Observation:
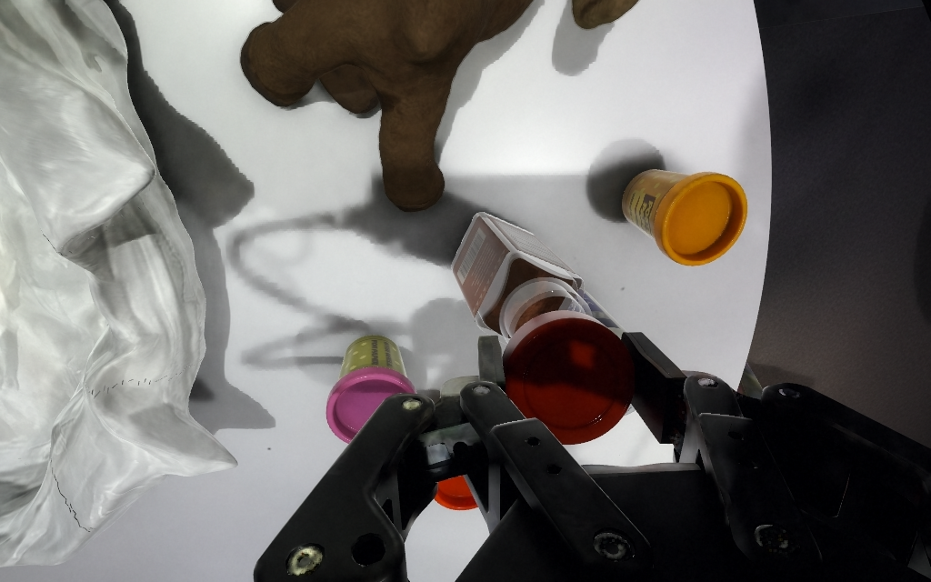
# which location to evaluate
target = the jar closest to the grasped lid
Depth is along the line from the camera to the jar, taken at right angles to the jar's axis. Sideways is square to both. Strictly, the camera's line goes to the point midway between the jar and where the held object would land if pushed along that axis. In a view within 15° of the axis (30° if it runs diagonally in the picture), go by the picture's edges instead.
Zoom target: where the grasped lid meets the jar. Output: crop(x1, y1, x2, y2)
crop(460, 240, 690, 470)
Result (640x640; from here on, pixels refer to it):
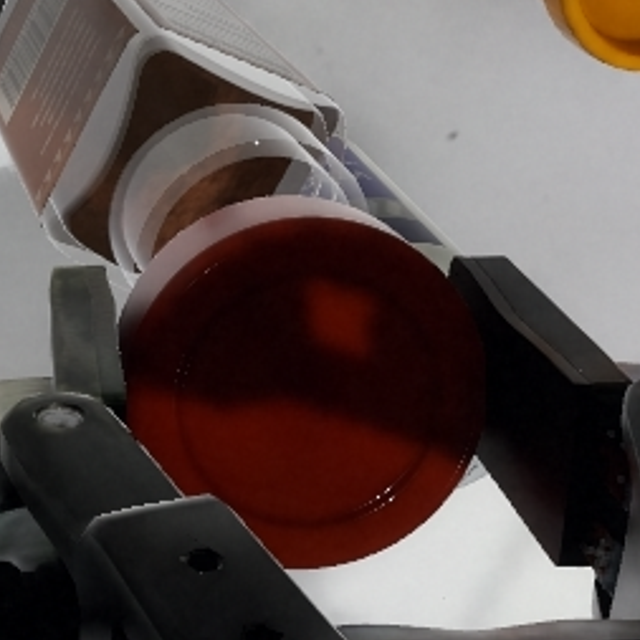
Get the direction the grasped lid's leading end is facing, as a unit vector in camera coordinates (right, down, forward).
[-0.01, -0.14, 0.99]
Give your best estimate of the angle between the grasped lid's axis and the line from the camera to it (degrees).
21.6 degrees
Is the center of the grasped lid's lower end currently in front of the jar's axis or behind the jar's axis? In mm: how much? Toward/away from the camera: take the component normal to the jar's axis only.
in front, 7 mm
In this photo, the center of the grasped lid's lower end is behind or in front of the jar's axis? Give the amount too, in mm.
in front, 7 mm
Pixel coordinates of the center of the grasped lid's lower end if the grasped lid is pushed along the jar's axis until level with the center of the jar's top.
[202, 245]
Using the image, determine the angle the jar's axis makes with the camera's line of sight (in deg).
35.9 degrees
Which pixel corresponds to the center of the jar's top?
[254, 254]
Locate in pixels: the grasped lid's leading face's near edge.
[184, 227]
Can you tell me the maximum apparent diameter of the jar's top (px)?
249 px
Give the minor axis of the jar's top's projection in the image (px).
204 px
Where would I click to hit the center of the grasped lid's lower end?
[282, 363]
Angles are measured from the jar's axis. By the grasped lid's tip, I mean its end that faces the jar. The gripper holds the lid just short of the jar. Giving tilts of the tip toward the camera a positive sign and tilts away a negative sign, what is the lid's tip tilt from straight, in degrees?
-18.8°
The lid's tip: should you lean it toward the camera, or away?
toward
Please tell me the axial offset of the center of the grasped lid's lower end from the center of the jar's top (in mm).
32 mm
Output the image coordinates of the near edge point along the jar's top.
[192, 166]
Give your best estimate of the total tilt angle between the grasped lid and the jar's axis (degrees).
18.8 degrees
